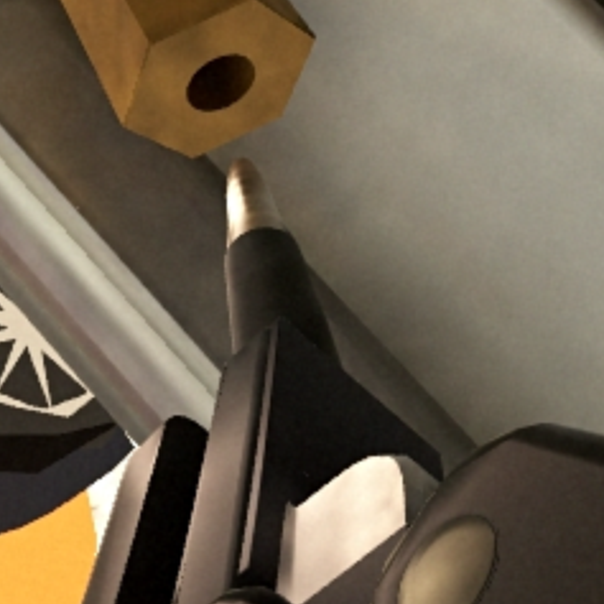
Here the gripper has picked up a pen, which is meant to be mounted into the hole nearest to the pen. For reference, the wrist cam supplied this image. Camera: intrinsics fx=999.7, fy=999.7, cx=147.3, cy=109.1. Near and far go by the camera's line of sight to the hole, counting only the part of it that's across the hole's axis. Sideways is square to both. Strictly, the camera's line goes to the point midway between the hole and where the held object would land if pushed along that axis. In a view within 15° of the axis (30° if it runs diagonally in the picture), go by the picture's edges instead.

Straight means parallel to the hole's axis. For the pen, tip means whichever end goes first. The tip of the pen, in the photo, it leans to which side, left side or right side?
right
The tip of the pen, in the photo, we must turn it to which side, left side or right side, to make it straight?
left
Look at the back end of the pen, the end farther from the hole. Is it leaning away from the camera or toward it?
Toward it
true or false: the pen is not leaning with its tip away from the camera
false
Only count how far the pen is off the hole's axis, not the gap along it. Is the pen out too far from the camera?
No
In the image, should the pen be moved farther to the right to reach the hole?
Yes
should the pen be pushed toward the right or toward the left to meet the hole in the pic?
toward the right
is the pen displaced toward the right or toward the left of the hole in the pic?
toward the left
